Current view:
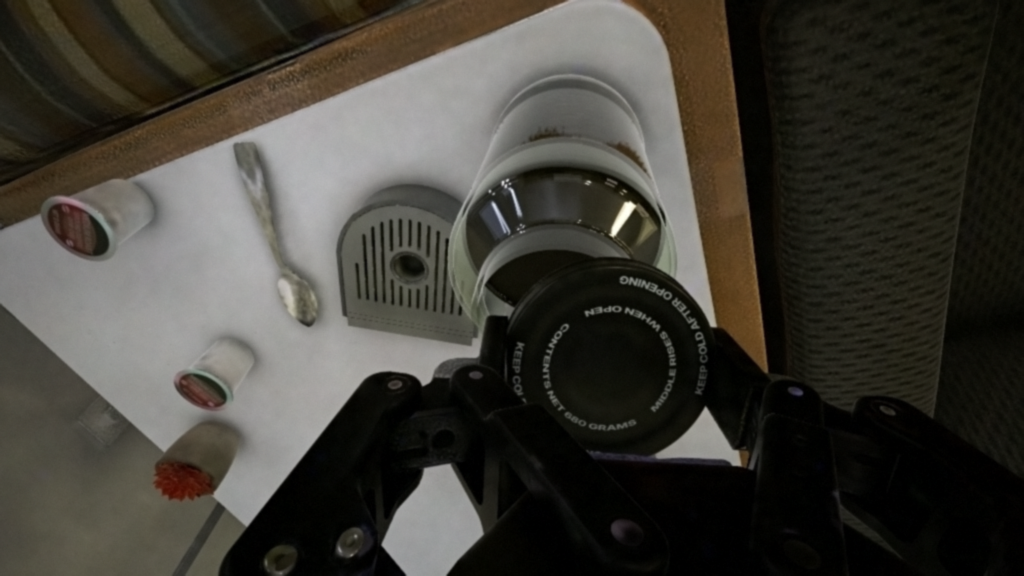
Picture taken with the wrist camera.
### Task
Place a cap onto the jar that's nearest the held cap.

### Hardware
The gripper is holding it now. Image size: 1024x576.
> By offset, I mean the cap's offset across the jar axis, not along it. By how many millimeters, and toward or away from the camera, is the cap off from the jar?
5 mm away from the camera.

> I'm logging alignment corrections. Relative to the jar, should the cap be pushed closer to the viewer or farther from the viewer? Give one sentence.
It should be pushed closer to the viewer.

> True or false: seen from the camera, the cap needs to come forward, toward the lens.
True

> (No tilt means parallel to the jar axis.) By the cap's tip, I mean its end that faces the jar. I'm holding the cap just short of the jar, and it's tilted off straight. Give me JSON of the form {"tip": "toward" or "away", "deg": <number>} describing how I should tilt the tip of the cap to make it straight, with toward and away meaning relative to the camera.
{"tip": "toward", "deg": 21}

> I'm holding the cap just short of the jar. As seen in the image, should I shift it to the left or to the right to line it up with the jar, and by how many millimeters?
To the left, 16 mm

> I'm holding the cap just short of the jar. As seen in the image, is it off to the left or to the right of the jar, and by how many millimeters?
To the right, 16 mm

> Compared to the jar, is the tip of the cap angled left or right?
Left.

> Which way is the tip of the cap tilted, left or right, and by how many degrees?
Left, 7 degrees

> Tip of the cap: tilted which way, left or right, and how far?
7° to the left
